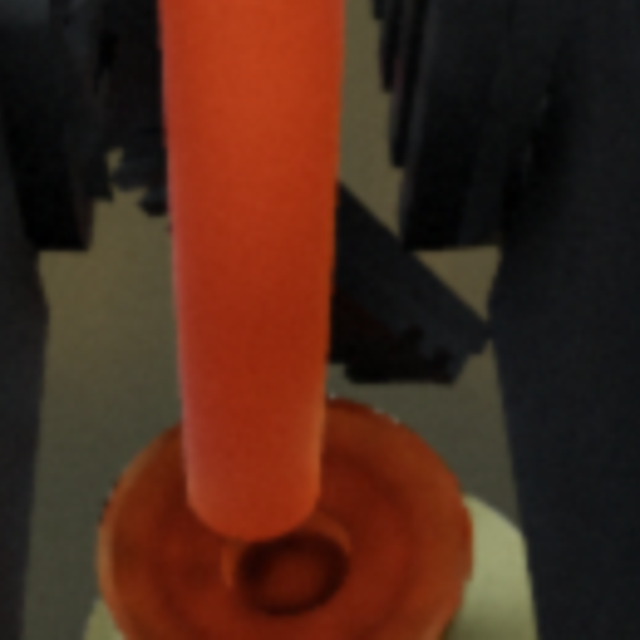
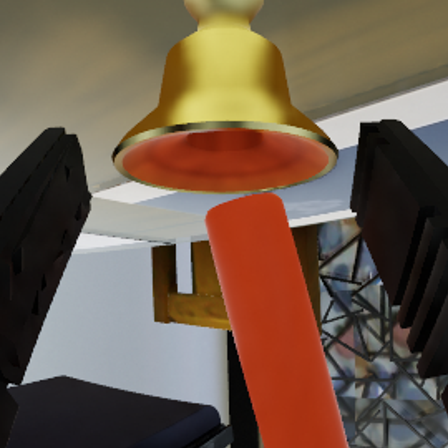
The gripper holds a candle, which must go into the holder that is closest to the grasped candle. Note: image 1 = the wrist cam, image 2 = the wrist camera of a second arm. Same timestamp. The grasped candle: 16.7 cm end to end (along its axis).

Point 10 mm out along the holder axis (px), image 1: (271, 517)

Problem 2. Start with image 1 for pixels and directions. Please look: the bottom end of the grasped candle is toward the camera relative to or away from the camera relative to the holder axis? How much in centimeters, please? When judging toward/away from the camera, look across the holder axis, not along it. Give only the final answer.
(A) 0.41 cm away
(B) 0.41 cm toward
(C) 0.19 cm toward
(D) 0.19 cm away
A

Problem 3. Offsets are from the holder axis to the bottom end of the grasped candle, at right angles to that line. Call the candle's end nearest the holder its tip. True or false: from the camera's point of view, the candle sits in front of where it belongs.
False

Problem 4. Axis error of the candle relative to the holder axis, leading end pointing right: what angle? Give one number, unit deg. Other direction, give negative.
-9

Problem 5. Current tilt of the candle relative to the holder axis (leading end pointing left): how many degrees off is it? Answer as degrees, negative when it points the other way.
9
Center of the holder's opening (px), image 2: (225, 169)
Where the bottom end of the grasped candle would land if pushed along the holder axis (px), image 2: (240, 162)
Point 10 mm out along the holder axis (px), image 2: (226, 233)
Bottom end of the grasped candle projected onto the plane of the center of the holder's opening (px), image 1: (260, 512)
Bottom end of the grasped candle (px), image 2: (241, 204)
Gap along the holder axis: 0.64 cm

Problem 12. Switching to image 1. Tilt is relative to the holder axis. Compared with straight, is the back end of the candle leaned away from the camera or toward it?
Away from the camera
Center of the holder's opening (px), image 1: (281, 546)
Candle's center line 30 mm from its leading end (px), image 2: (295, 405)
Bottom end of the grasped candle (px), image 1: (253, 493)
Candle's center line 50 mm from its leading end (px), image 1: (252, 126)

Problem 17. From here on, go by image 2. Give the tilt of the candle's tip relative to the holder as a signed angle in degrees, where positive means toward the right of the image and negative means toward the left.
-13°

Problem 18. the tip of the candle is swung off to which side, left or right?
left
